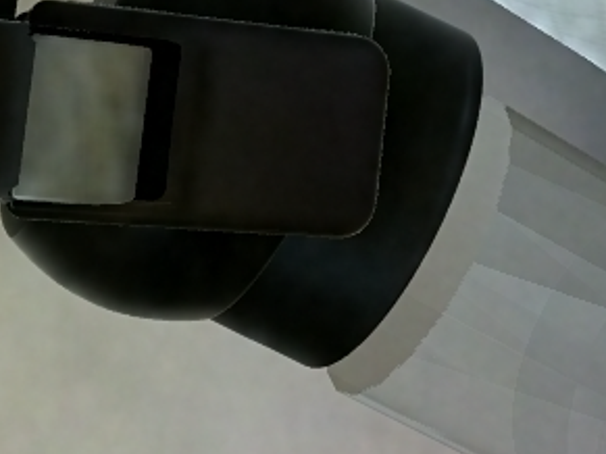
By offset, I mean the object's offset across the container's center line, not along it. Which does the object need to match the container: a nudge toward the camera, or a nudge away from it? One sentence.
It needs a nudge toward the camera.
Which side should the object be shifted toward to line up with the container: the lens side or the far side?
the lens side
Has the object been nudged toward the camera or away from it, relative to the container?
Away from it
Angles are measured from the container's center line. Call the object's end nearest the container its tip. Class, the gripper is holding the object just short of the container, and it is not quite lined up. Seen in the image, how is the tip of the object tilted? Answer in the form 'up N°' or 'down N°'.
up 3°
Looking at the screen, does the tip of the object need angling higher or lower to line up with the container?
Lower
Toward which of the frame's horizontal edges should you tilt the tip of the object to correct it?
Toward the bottom edge
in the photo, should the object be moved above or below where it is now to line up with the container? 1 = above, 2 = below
2
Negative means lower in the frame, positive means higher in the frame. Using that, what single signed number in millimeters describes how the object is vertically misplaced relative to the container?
+3.3 mm
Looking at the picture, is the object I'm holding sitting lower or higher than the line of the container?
higher
